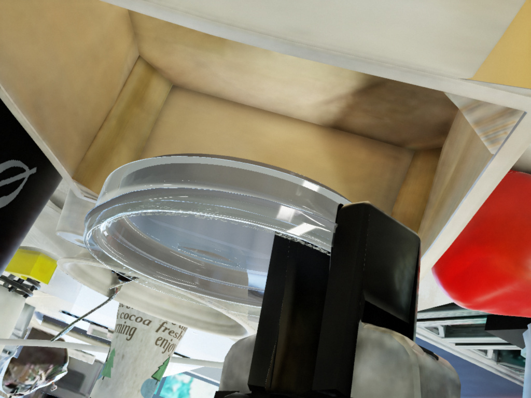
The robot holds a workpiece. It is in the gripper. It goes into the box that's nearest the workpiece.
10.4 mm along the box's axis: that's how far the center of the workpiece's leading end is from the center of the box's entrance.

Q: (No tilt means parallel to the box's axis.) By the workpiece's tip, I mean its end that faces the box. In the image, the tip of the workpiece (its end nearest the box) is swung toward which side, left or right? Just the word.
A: left

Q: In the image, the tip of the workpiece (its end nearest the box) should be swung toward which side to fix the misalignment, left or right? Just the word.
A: right

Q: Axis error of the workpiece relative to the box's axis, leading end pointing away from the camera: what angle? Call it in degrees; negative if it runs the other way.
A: +2.4

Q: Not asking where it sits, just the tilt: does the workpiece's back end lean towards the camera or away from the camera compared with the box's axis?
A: towards

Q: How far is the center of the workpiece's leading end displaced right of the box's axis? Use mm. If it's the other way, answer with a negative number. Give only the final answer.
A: +11.5

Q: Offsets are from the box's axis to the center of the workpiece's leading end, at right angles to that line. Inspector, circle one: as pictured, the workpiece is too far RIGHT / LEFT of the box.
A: Right
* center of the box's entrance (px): [218, 169]
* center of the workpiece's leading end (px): [244, 216]
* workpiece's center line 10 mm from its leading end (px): [237, 250]
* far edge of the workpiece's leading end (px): [228, 251]
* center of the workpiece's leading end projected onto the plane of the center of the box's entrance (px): [257, 183]
